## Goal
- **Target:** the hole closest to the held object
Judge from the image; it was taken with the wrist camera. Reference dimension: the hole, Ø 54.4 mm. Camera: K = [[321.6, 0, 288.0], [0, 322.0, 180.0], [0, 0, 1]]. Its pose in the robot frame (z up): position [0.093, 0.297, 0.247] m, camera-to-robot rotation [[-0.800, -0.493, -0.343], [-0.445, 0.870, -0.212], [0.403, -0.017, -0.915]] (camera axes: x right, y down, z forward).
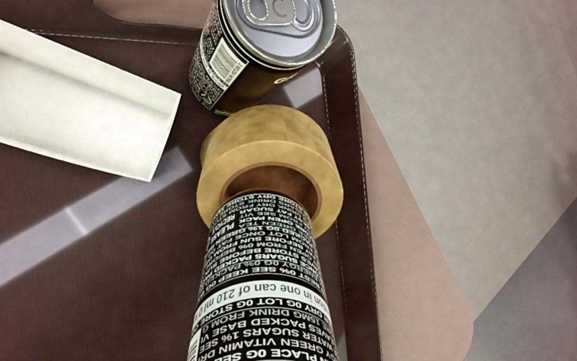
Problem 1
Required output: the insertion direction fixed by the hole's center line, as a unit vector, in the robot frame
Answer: [0.08, -0.66, -0.74]
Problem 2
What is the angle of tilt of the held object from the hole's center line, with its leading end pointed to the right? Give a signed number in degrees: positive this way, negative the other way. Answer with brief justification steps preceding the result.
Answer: Leading end at [261, 217]
50 mm back along its center line: [262, 296]
If it were straight, that would be at [261, 299]
The difference has a component of 1.2 px to the right
At about 2.36 px/mm, that's 1.2 / 2.36 = 0.5 mm
Its rear end leans asin(0.5 / 50) = 1° that way, so its leading end points to the left
=> -1
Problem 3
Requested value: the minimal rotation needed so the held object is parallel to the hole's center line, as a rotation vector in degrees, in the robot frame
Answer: [-2, -1, 1]
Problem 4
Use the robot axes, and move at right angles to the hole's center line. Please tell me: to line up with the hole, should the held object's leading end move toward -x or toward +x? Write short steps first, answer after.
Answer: Move to the right ≈ 5.7 mm, along [-0.81, -0.48, 0.34]
Move further from the camera ≈ -0.8 mm, along [-0.58, 0.58, -0.58]
x: 5.7 × -0.81 + -0.8 × -0.58 = -4.2 mm
=> -x
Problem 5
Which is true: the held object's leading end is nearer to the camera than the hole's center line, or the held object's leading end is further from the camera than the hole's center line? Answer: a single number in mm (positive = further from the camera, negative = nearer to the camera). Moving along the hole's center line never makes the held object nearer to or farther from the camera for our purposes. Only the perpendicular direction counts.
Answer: 0.8
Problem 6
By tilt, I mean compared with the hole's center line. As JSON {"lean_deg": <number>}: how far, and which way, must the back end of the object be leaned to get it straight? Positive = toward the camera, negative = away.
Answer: {"lean_deg": -2}
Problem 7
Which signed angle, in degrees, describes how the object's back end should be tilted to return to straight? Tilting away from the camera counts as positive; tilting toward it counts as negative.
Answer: +2°
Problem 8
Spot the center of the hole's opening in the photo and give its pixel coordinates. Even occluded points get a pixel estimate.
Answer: [271, 204]
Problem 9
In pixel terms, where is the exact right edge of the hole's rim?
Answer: [318, 202]
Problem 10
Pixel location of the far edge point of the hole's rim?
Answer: [271, 236]
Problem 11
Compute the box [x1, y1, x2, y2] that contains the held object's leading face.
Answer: [221, 185, 300, 245]
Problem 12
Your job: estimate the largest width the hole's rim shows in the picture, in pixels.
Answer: 95
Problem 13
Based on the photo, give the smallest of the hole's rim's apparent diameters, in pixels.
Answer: 71
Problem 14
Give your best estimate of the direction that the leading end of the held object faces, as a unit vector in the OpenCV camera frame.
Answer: [-0.08, -0.57, 0.82]
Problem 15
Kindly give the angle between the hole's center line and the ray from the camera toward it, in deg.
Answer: 41
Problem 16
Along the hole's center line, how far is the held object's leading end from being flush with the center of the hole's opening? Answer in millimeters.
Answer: 10.2 mm
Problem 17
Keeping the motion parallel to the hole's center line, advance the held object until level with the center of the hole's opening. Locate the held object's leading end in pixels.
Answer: [261, 205]
